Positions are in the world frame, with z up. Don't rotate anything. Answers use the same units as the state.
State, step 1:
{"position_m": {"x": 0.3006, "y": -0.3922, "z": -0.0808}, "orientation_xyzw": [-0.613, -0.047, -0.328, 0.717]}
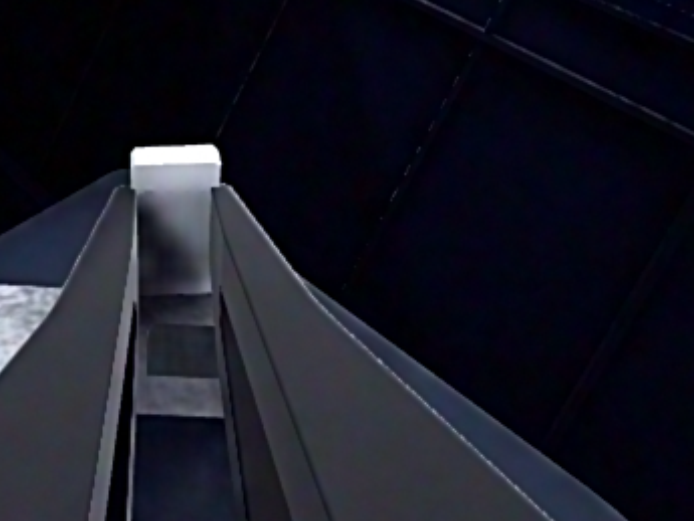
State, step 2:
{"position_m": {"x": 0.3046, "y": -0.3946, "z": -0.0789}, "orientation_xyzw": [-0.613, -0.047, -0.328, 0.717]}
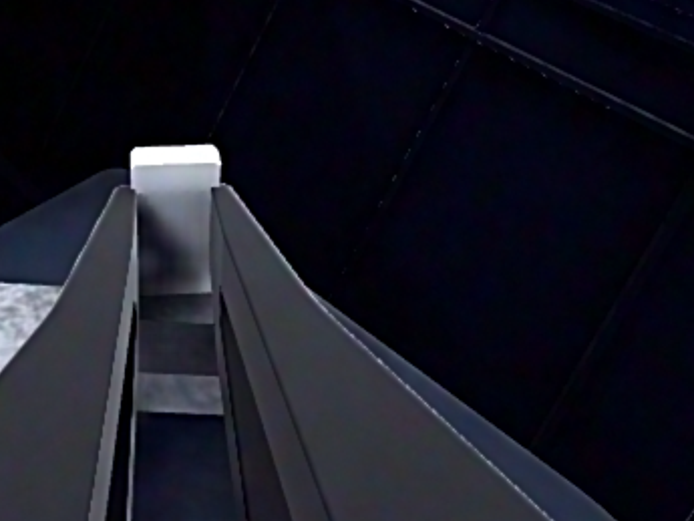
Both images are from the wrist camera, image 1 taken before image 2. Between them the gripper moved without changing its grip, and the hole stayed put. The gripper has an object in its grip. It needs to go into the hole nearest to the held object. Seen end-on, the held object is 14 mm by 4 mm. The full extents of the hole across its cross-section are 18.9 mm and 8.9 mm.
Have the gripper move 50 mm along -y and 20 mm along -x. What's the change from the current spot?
{"x": -0.0200, "y": -0.0500, "z": 0.0000}
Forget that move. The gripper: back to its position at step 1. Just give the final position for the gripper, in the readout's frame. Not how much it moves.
{"x": 0.3006, "y": -0.3922, "z": -0.0808}
